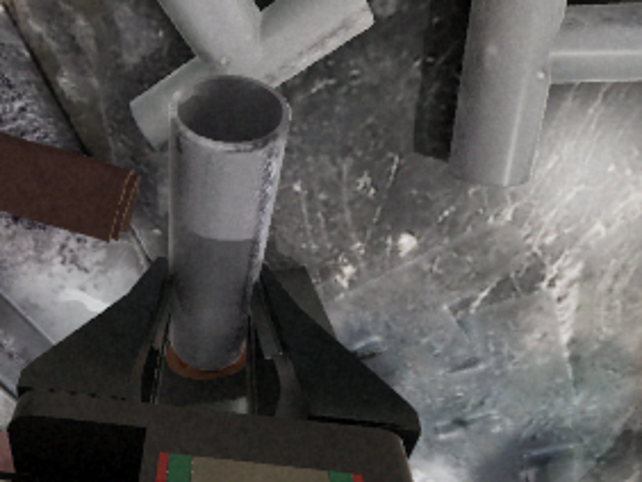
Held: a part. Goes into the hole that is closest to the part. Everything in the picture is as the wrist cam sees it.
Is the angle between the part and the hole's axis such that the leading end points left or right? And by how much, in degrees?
Left, 9°
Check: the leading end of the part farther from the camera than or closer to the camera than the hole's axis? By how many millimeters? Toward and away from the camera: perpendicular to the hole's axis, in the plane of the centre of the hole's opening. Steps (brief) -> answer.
Leading end at (208, 335), hole at (213, 347)
Gap along the axis ≈ 8.6 mm
Pushed straight in, it lands at (212, 355)
Its miss has a component of 7.8 px closer to the camera
Scale that way ≈ 1.66 px/mm
Offset = 7.8 / 1.66 = 4.7 mm
=> Closer, 4.7 mm
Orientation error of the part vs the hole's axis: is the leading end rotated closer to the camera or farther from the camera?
Farther
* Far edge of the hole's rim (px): (208, 326)
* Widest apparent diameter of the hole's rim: 78 px
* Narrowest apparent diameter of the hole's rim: 46 px
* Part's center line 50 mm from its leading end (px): (216, 243)
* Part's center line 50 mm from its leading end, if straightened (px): (179, 203)
